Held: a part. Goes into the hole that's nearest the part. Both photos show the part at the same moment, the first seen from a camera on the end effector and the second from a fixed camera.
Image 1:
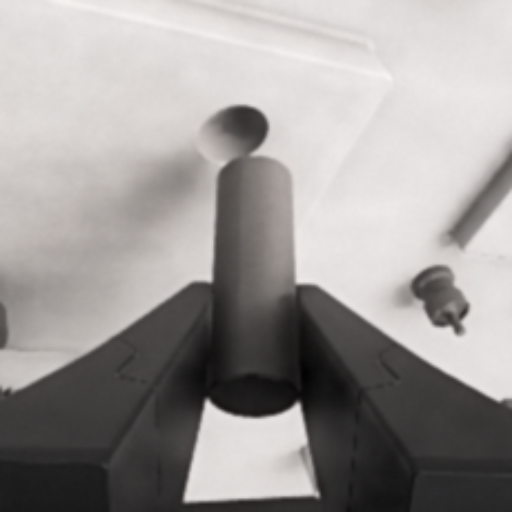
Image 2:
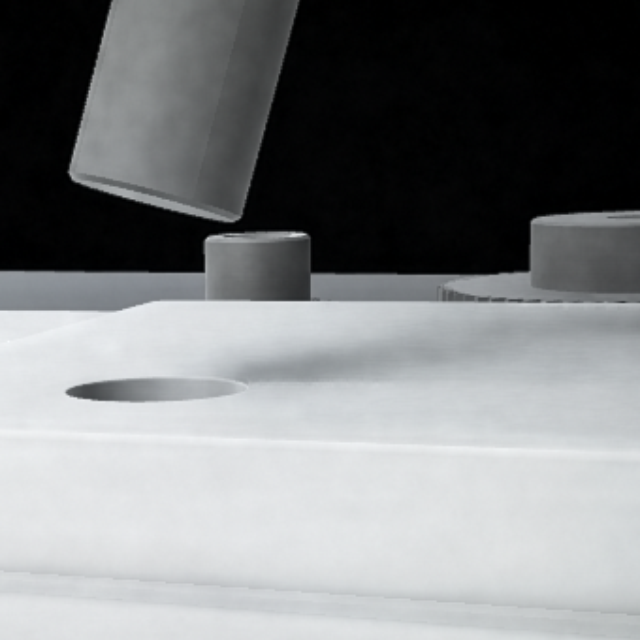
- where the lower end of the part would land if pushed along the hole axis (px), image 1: (233, 126)
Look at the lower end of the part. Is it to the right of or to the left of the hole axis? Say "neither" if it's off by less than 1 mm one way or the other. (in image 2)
neither
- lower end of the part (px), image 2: (153, 200)
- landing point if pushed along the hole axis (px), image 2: (158, 391)
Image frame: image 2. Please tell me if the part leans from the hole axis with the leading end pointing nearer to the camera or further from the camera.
nearer
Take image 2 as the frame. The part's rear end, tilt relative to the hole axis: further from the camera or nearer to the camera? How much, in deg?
further, 5°
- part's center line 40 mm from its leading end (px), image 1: (253, 350)
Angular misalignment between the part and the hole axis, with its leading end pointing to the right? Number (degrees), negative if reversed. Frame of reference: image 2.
-16
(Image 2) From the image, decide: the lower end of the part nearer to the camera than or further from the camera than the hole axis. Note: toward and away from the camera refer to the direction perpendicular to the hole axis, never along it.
nearer
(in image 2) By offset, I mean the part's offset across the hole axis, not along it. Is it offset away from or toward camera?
Toward
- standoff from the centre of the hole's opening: 17 mm
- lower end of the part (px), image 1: (254, 179)
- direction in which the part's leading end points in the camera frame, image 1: [0.03, -0.72, 0.69]
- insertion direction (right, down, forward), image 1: [-0.26, -0.65, 0.72]
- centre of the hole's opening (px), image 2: (156, 388)
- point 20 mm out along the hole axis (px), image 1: (258, 196)
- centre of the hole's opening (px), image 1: (232, 134)
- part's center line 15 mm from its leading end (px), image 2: (196, 34)
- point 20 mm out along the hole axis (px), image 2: (151, 169)
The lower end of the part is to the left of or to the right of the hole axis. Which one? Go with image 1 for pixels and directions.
right
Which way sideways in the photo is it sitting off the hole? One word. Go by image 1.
right
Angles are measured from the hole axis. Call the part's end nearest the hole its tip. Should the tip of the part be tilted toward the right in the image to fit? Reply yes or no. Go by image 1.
no
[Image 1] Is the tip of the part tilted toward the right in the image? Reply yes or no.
yes
